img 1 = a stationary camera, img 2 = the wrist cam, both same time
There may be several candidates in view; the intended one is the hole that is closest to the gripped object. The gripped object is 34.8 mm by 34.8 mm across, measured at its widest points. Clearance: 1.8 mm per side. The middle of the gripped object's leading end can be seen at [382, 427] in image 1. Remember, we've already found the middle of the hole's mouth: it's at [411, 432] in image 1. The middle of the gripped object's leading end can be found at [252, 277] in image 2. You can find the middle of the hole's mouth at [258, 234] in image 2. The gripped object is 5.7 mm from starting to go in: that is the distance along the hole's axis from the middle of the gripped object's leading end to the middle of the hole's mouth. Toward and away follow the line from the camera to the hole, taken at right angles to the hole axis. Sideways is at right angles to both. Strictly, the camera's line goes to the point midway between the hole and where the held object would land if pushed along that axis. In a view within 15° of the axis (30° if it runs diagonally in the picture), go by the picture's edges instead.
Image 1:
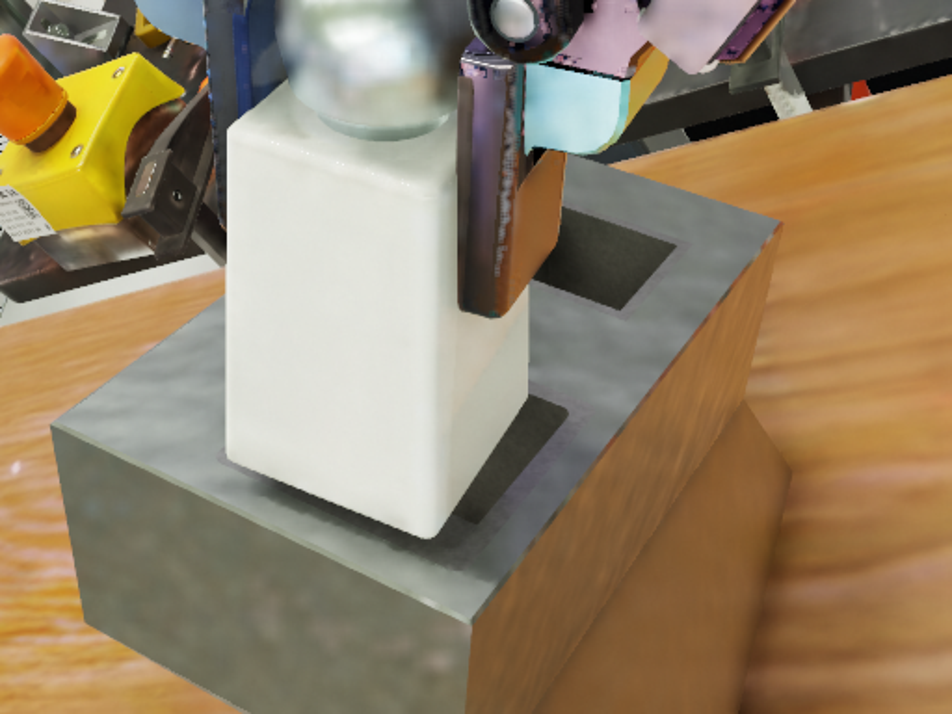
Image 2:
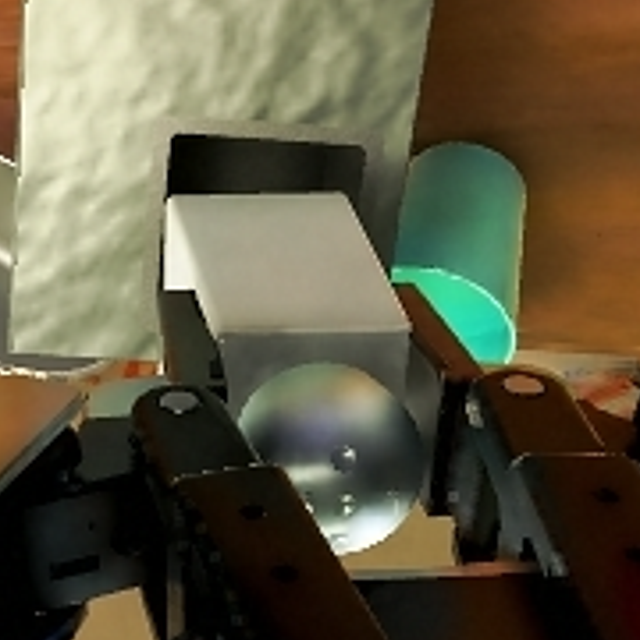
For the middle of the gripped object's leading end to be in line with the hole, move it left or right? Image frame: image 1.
right

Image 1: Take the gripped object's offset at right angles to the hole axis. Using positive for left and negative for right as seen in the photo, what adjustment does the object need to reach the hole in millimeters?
-4.7 mm

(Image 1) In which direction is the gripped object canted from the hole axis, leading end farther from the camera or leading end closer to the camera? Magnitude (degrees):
4 degrees farther

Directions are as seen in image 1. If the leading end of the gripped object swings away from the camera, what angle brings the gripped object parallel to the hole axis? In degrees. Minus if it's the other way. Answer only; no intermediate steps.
-4

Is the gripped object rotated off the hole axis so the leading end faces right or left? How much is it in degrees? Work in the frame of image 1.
1 degree right

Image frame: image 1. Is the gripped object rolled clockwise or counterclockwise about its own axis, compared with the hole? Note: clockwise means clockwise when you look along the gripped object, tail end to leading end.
counterclockwise

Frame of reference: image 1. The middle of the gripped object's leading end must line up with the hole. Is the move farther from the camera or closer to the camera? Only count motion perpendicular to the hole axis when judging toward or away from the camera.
farther

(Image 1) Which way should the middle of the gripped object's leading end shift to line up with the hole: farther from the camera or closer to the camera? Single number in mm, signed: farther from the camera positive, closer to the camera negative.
+5.7

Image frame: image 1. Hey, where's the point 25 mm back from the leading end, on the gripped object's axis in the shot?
[382, 300]

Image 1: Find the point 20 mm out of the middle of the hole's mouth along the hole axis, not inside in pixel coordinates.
[415, 330]

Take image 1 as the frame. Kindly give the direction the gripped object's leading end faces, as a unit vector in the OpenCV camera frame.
[-0.05, 0.75, 0.66]

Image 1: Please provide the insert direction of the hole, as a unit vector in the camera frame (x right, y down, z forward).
[-0.06, 0.80, 0.60]

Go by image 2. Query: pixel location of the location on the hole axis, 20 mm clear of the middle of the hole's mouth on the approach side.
[272, 262]

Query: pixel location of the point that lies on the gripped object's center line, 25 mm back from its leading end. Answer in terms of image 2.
[274, 330]

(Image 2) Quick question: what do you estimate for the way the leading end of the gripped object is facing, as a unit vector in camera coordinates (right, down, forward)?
[-0.04, -0.38, 0.92]

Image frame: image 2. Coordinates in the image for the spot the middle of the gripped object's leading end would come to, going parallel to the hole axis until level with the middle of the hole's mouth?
[249, 268]

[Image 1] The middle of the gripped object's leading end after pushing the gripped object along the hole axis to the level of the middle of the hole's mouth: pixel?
[381, 455]
